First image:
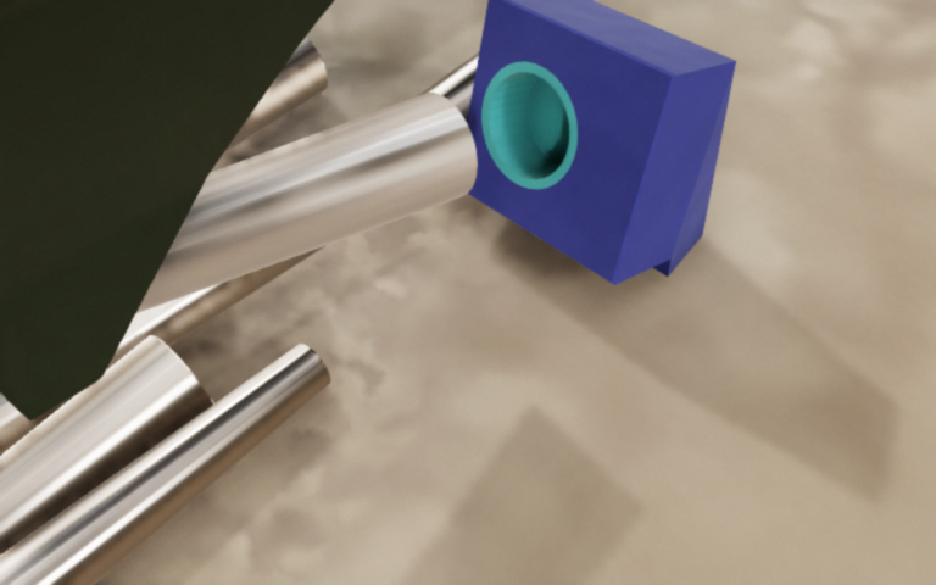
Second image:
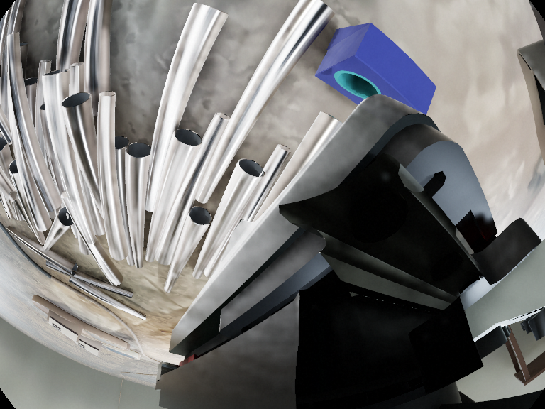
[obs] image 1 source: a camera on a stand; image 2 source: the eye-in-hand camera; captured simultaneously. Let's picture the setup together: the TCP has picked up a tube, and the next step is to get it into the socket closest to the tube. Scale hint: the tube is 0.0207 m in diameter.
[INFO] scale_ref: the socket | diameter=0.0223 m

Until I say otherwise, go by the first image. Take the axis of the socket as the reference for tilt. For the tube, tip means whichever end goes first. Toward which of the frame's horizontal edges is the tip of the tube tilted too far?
Toward the top edge
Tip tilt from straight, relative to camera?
8° toward the camera.
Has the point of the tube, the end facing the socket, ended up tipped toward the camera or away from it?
Toward the camera
